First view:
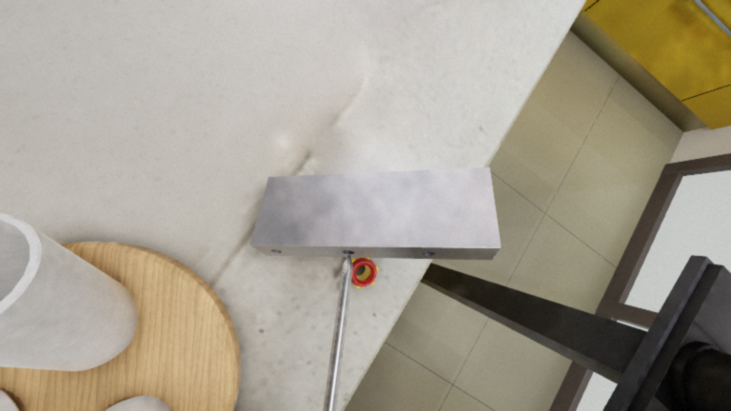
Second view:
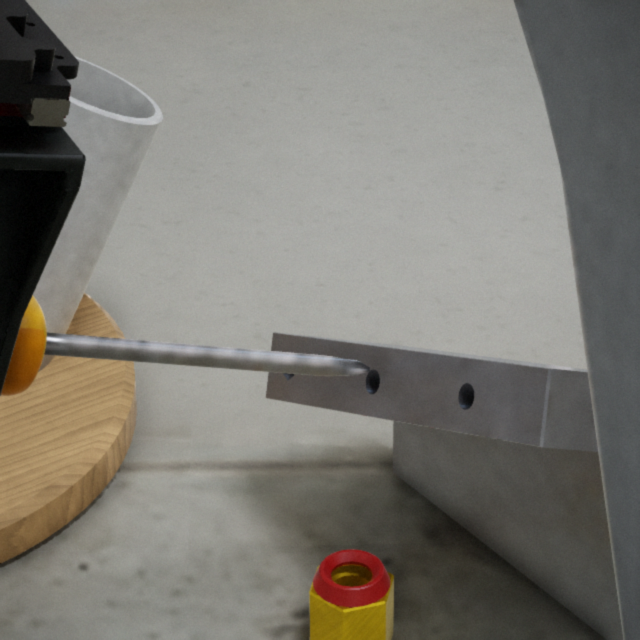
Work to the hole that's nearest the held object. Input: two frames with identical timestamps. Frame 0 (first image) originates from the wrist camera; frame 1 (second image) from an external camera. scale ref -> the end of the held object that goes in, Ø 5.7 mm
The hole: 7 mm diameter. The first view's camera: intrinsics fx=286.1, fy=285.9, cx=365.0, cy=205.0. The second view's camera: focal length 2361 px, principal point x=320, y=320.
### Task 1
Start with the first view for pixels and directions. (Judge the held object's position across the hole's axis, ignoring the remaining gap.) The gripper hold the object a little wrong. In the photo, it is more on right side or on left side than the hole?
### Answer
Right side
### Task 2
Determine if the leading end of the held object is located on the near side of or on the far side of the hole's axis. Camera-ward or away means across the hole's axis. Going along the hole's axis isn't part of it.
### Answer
near side
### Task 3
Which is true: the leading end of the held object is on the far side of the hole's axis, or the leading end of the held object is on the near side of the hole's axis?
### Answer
near side
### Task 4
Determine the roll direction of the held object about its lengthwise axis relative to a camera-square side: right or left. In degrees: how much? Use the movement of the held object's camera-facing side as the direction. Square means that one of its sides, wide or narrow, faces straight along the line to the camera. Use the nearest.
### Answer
Hard to tell from this view: somewhere between 49.0 degrees left and 4.0 degrees left. I'd look again from closer, or from another side.
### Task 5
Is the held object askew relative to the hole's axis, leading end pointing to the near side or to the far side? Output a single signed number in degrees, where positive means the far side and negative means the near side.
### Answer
-1.1
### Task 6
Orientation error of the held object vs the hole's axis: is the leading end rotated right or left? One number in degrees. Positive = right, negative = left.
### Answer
1.3
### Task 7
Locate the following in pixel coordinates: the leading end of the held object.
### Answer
x=349, y=255
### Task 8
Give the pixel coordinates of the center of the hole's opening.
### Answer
x=348, y=252
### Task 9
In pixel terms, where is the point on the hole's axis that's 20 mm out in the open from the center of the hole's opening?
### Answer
x=344, y=288
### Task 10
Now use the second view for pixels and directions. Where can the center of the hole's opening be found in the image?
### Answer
x=372, y=381
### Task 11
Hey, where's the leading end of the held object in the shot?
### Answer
x=369, y=369
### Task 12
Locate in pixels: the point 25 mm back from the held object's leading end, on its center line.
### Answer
x=291, y=362
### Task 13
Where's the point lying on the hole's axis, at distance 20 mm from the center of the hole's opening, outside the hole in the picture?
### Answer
x=312, y=376
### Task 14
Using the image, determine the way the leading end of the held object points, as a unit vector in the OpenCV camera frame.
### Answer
[0.85, 0.08, 0.51]
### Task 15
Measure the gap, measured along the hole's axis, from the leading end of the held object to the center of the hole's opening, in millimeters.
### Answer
3
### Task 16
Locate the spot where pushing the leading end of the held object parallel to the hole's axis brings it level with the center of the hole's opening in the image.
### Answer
x=377, y=370
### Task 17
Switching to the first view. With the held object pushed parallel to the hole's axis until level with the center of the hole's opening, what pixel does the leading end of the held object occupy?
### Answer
x=349, y=250
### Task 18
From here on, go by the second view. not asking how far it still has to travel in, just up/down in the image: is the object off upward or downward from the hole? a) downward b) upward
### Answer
b
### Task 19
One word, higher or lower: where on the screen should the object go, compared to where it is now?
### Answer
lower
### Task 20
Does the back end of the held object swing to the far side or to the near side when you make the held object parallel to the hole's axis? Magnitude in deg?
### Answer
1.6 degrees to the near side
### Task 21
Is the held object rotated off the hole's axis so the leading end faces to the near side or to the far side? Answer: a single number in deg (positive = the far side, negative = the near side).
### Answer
-1.6
